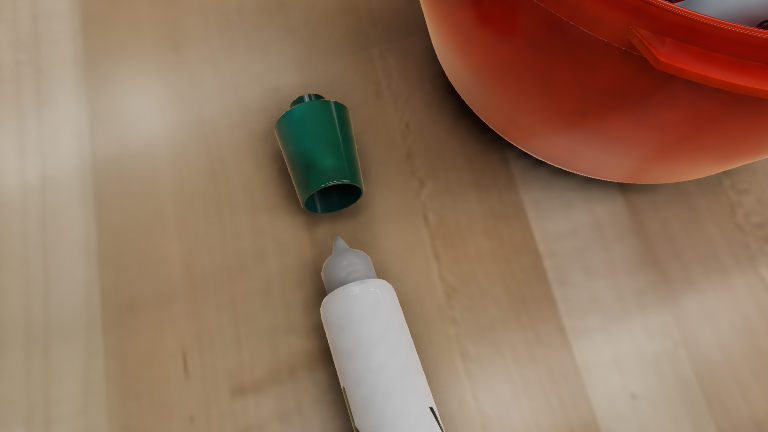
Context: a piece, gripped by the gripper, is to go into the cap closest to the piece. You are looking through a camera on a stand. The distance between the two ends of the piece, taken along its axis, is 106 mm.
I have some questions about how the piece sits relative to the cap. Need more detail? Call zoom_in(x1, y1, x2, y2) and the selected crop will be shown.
zoom_in(180, 110, 490, 420)
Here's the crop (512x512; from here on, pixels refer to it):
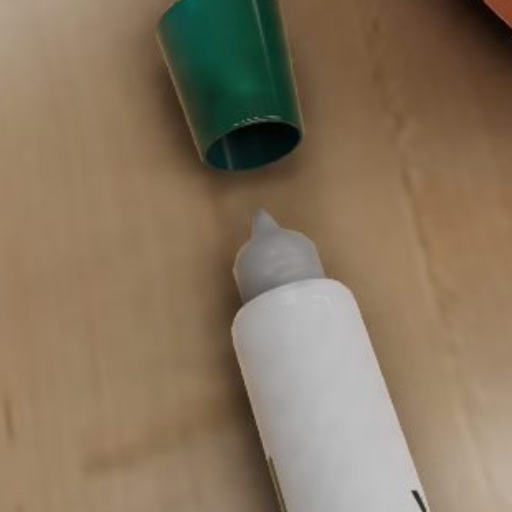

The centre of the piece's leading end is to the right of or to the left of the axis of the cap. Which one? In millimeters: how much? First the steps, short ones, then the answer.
Leading end at [258, 210], cap at [253, 146]
Gap along the axis ≈ 9.6 mm
Pushed straight in, it lands at [242, 150]
Its miss has a component of 11.2 px left
Scale that way ≈ 6.99 px/mm
Offset = 11.2 / 6.99 = 1.6 mm
Answer: left, 1.6 mm

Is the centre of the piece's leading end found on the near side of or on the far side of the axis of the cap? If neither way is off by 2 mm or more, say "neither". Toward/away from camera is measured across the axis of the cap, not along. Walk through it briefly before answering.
Leading end at [258, 210], cap at [253, 146]
Gap along the axis ≈ 9.6 mm
Pushed straight in, it lands at [242, 150]
Its miss has a component of 1.4 px to the far side
Scale that way ≈ 3.07 px/mm
Offset = 1.4 / 3.07 = 0.5 mm
Answer: neither

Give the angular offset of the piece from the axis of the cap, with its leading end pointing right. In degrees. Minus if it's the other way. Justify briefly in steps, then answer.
Leading end at [258, 210]
30 mm back along its center line: [322, 408]
If it were straight, that would be at [313, 413]
The difference has a component of 10.4 px right
At about 7.69 px/mm, that's 10.4 / 7.69 = 1.4 mm
Its rear end leans asin(1.4 / 30) = 3° that way, so its leading end points left
Answer: -3

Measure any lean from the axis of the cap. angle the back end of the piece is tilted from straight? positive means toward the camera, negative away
+2°

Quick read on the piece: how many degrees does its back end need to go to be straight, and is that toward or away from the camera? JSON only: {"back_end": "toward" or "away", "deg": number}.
{"back_end": "away", "deg": 2}
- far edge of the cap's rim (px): [258, 166]
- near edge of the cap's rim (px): [247, 124]
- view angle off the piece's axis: 65°
